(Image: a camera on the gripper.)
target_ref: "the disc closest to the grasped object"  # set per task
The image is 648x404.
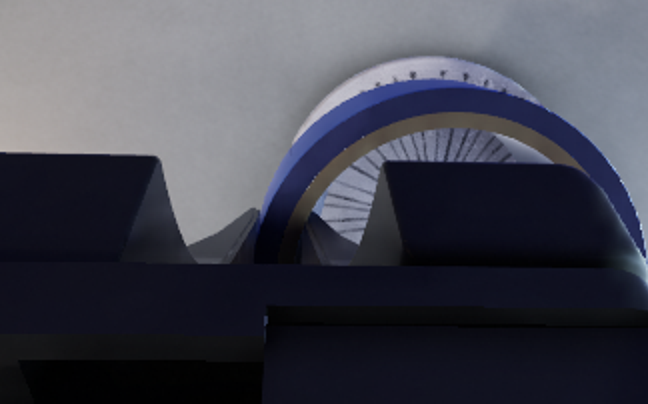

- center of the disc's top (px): (434, 216)
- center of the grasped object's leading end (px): (428, 245)
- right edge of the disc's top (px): (595, 216)
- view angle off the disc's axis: 17°
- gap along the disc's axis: 21.3 mm
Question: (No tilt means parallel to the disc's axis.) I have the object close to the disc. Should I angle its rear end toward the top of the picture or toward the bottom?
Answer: Top
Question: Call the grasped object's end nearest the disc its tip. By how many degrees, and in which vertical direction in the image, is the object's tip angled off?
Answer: 5° up
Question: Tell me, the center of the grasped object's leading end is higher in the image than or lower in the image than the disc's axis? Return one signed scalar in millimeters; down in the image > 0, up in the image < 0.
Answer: 3.1
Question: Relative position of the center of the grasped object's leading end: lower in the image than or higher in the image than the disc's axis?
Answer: lower
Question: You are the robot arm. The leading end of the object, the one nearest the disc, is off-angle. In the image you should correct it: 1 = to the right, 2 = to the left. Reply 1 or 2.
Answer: 1
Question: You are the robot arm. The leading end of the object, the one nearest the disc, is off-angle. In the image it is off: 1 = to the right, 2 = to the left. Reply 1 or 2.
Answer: 2
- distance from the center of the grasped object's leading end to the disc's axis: 6.9 mm
